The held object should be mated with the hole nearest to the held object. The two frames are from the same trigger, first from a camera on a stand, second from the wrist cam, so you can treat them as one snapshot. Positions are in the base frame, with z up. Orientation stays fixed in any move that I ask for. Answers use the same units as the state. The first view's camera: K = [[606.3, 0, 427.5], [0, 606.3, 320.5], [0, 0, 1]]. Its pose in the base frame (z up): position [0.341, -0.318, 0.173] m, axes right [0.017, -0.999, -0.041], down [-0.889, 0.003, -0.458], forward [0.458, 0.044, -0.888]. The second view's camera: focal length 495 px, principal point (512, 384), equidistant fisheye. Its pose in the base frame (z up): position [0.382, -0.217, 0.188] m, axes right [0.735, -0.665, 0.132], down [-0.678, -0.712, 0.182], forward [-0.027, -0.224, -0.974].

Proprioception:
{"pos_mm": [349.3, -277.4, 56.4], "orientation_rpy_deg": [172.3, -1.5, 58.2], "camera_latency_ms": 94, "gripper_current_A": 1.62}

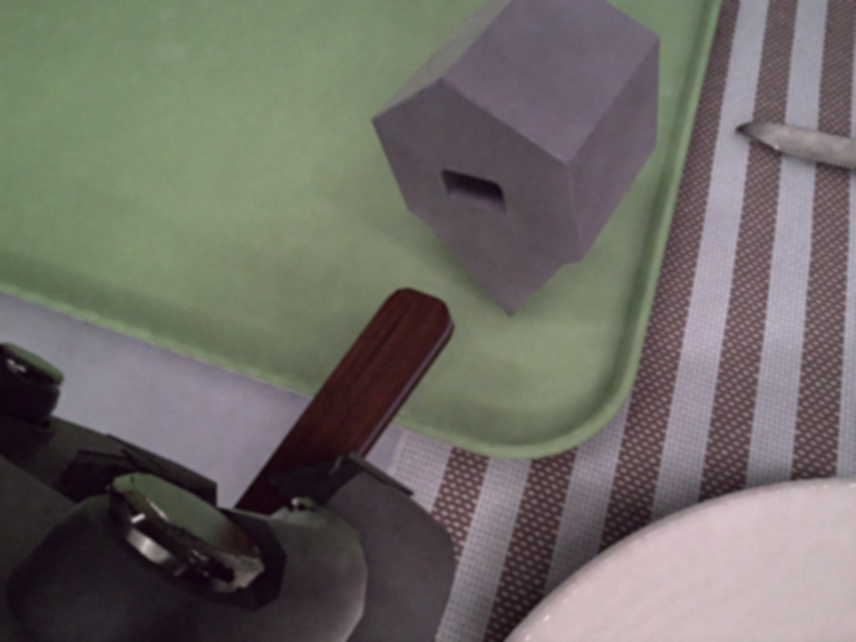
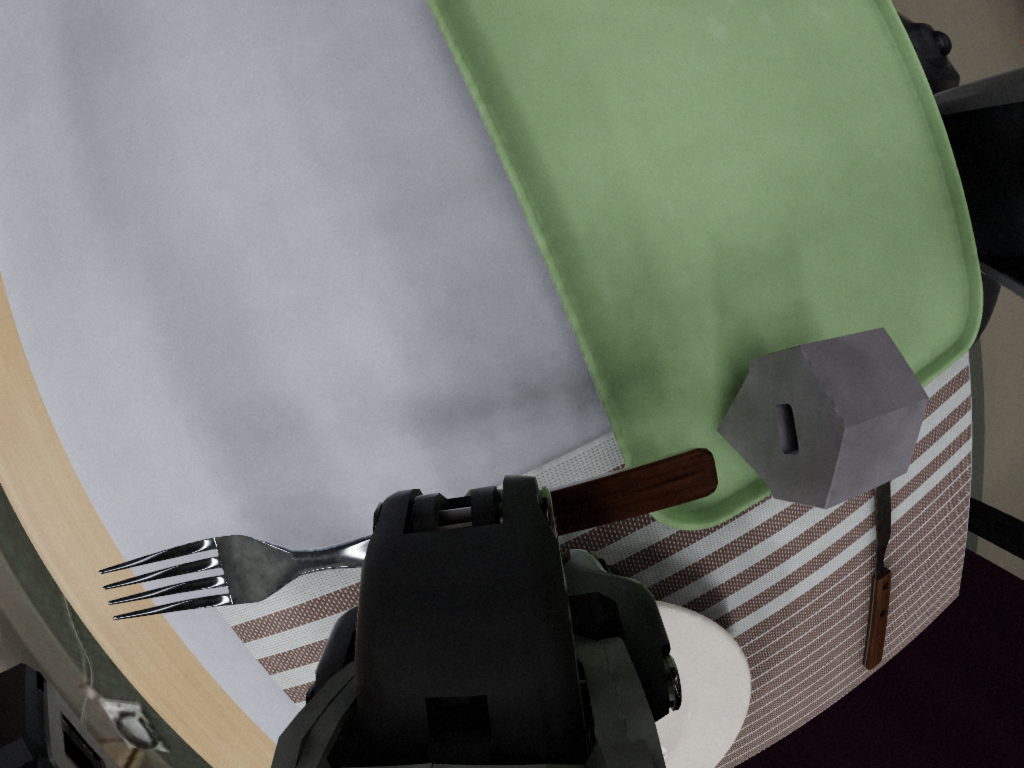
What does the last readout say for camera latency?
94 ms
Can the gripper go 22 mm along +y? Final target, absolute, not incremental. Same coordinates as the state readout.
[349.3, -255.4, 56.4]
